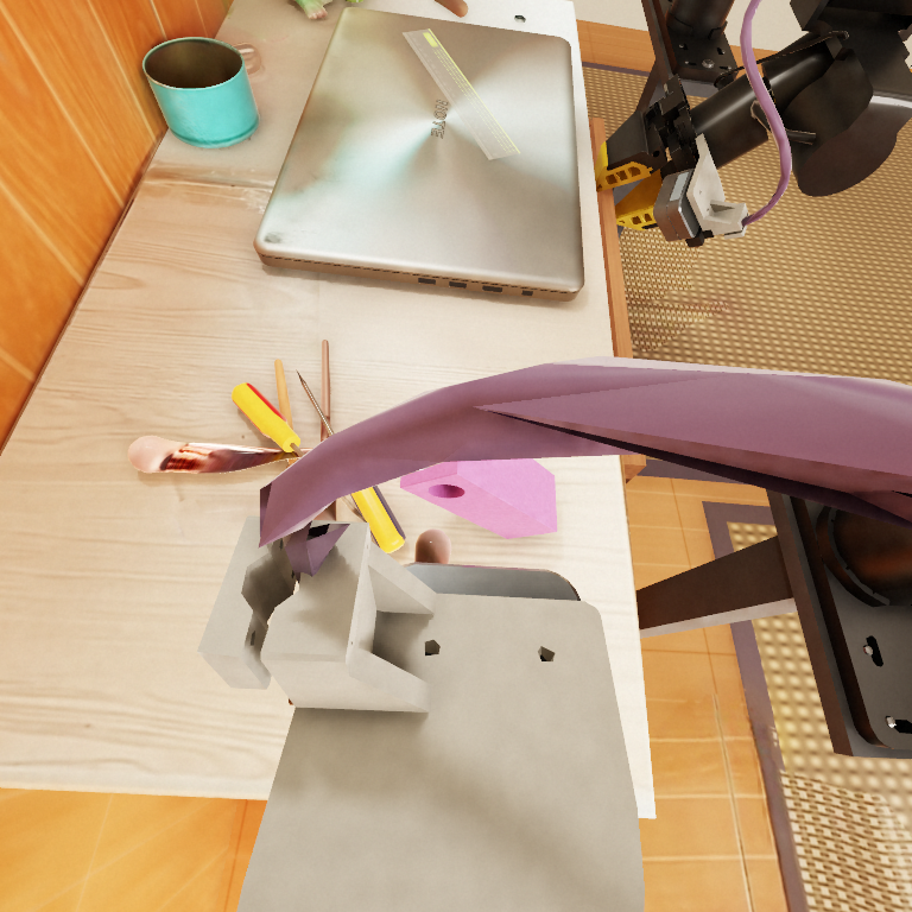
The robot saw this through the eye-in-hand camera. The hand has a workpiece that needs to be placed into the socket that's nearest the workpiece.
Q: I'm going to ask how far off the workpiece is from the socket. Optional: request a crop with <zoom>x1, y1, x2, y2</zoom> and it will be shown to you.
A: <zoom>370, 450, 500, 580</zoom>
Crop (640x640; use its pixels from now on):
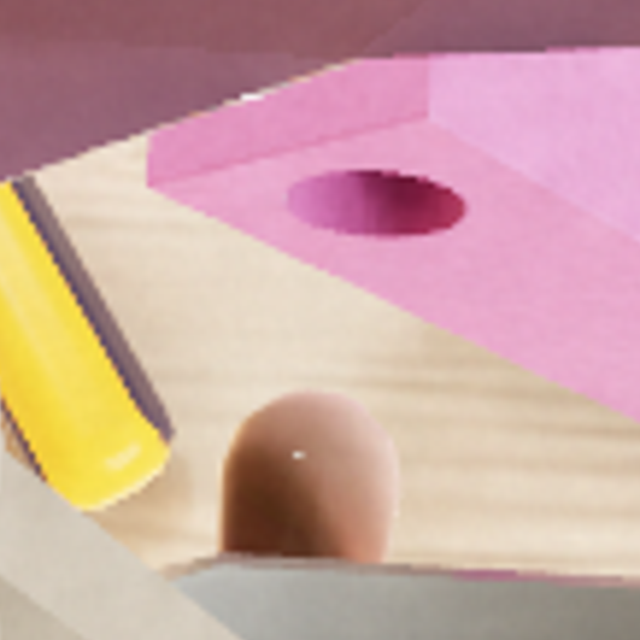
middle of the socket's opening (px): [375, 205]
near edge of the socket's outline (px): [378, 170]
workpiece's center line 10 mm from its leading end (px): [309, 504]
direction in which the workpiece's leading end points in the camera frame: [0.03, -0.84, 0.54]

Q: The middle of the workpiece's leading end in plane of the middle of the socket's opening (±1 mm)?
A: no
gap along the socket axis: 18 mm
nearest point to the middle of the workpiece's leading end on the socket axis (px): [363, 399]
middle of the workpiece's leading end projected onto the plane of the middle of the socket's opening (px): [329, 202]

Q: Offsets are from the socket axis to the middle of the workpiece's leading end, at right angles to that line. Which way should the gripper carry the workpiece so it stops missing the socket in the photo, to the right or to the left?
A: It should carry it to the right.

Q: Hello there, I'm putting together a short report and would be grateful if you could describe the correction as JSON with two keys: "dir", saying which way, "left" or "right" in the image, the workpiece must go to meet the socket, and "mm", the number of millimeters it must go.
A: {"dir": "right", "mm": 4}

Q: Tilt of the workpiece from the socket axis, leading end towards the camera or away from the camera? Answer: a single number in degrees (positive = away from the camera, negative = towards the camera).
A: 7.0

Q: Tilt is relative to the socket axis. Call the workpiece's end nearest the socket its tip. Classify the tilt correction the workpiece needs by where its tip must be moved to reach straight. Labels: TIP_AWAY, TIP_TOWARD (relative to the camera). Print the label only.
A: TIP_TOWARD

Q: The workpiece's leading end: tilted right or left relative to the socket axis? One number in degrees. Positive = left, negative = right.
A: 1.0
